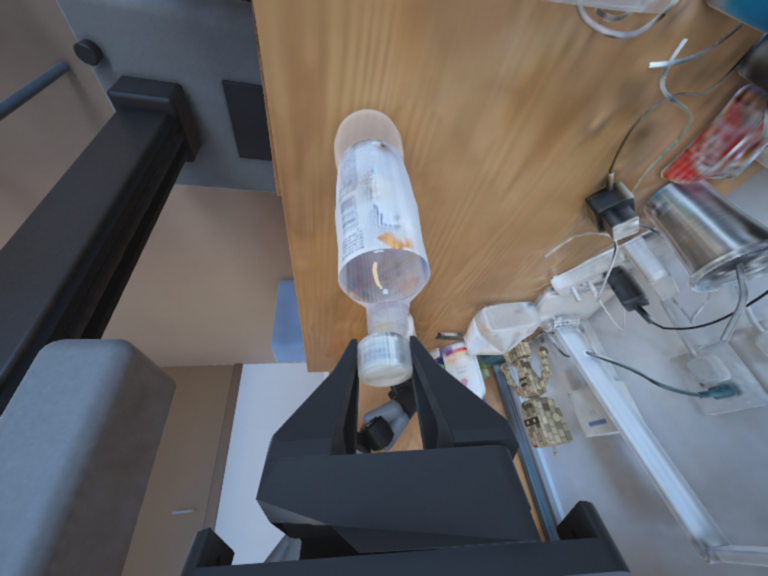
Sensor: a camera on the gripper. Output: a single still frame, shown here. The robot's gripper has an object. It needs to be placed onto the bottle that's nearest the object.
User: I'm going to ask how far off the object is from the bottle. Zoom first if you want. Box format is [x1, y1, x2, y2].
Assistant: [320, 300, 420, 400]
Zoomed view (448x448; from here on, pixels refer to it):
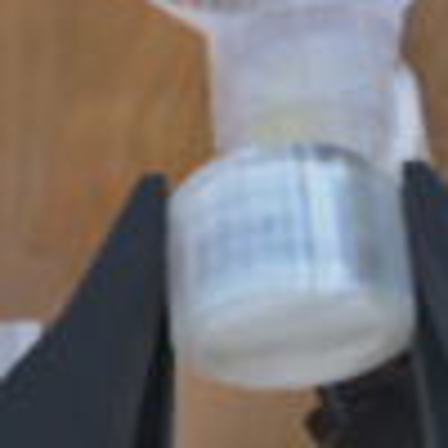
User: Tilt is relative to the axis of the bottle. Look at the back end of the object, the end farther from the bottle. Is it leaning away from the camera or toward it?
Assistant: Toward it
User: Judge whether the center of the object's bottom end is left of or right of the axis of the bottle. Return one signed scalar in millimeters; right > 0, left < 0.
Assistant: -4.2
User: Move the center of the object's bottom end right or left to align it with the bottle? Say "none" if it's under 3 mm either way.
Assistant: Right
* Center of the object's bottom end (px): (281, 197)
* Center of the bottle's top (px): (309, 144)
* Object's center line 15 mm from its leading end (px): (292, 308)
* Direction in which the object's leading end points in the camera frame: [-0.09, -0.75, 0.66]
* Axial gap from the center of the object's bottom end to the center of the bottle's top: 6.6 mm
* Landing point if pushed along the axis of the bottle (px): (277, 150)
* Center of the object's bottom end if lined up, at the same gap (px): (315, 192)
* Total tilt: 7.3 deg
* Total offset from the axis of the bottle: 4.3 mm
